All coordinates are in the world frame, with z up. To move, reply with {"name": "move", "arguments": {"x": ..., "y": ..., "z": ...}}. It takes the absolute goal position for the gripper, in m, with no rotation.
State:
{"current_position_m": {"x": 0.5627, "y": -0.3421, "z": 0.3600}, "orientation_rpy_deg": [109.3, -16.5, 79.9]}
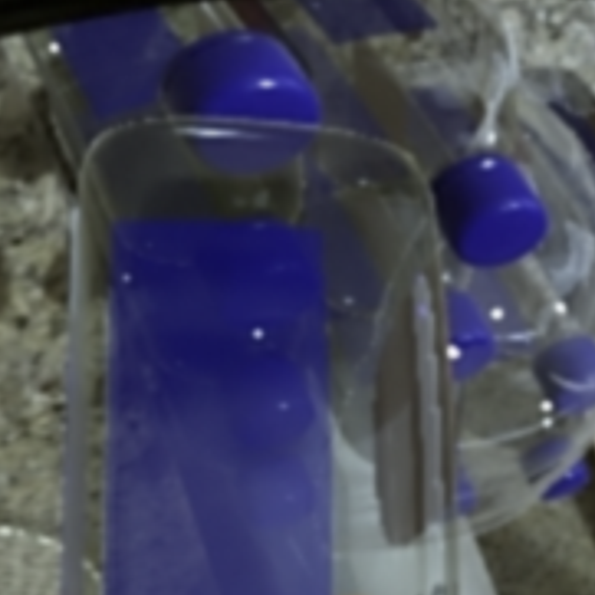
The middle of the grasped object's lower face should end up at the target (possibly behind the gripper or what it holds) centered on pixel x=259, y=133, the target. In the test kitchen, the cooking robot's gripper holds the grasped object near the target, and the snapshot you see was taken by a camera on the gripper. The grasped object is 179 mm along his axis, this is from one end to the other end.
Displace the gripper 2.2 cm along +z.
{"name": "move", "arguments": {"x": 0.5627, "y": -0.3421, "z": 0.3820}}
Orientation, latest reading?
[109.3, -16.5, 79.9]
